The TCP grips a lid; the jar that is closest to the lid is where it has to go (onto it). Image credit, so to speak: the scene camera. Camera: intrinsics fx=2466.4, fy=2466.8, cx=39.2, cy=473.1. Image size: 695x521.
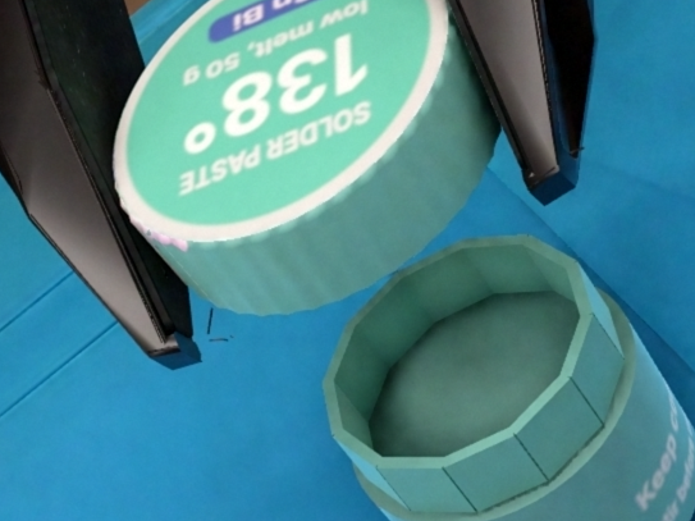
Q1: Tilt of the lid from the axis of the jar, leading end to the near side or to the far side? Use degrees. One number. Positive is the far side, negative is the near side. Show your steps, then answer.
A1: If it were straight, the lid would be seen about 53° from end-on
It's seen about 51° from end-on
Its upper end leans 53 - 51 = 2° to the near side, so its leading end points to the far side
Final answer: 2
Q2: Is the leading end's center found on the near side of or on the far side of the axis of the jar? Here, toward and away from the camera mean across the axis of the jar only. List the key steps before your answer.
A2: Leading end at (332, 163), jar at (453, 349)
Gap along the axis ≈ 32.5 mm
Pushed straight on, it lands at (472, 354)
Its miss has a component of 15.2 px to the near side
Scale that way ≈ 6.23 px/mm
Offset = 15.2 / 6.23 = 2.4 mm
Final answer: Near side
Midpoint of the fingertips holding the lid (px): (359, 281)
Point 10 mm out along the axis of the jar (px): (412, 294)
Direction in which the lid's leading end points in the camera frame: [0.54, 0.53, 0.65]
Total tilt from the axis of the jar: 2°
